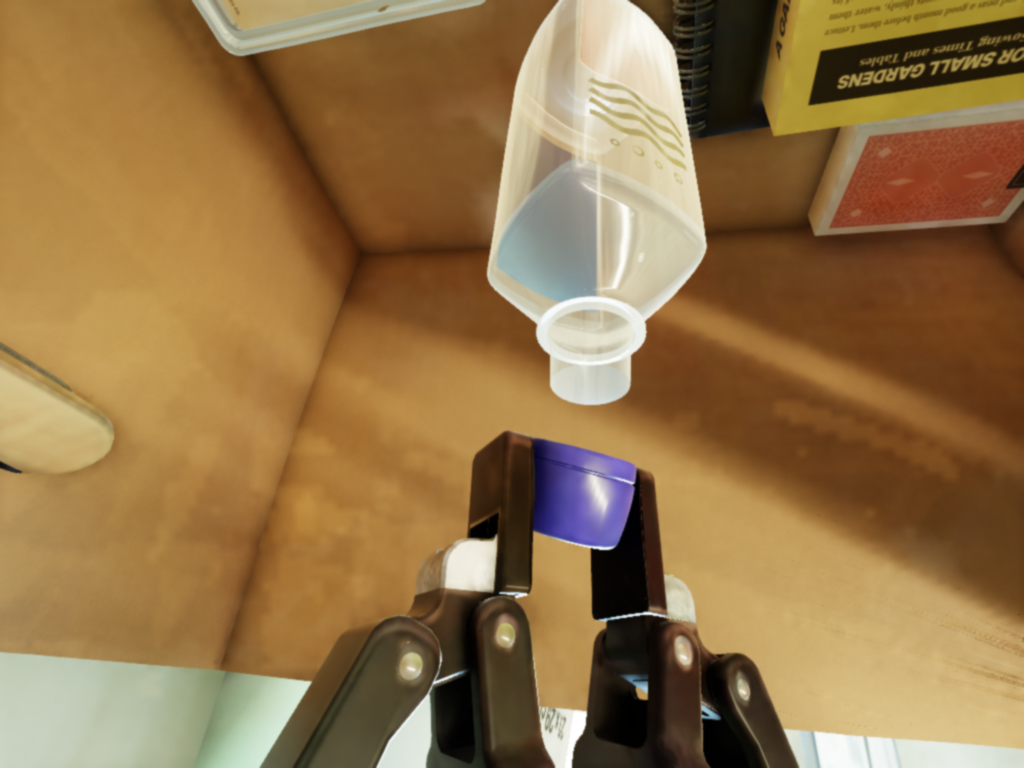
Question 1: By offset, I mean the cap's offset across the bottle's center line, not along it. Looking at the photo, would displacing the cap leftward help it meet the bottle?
No

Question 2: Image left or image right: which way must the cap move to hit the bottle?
Image right

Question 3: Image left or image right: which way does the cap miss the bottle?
Image left

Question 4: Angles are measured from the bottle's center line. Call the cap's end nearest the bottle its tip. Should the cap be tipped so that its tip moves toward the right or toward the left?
Its tip should move toward the left.

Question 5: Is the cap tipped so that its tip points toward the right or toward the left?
Its tip points toward the right.

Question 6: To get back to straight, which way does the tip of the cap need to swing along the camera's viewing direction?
Away from the camera

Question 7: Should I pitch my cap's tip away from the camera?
Yes.

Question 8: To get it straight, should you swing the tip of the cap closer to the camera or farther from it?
farther
